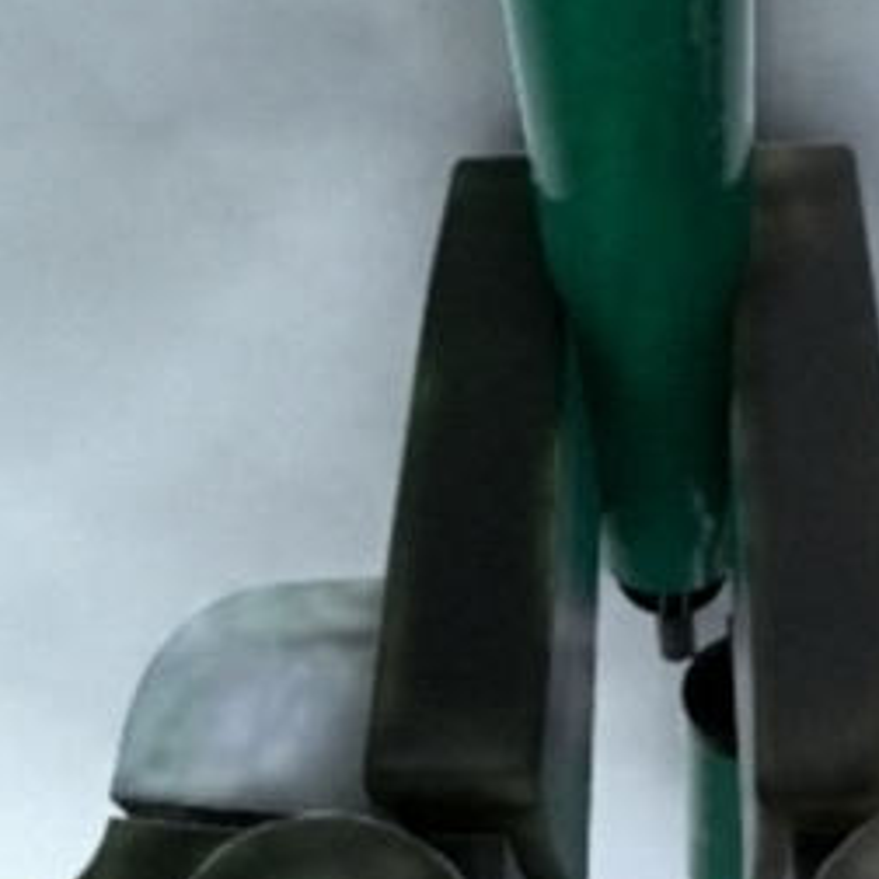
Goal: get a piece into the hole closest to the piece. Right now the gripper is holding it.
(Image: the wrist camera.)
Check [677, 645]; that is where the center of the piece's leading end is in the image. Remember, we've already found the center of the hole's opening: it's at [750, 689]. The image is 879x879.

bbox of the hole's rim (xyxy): [698, 645, 802, 733]
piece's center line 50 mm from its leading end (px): [650, 277]
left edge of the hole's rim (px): [696, 690]
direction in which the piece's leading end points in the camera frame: [0.08, 0.66, 0.75]
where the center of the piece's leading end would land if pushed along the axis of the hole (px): [677, 662]

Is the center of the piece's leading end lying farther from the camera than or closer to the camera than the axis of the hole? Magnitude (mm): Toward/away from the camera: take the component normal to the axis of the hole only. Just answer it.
farther, 2.8 mm

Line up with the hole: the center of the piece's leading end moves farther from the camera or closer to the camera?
closer

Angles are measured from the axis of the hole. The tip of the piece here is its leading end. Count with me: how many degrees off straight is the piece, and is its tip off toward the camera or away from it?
10 degrees, away from the camera.

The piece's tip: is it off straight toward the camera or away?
Away, by 10°.

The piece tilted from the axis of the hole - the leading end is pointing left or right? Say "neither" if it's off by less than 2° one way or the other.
neither
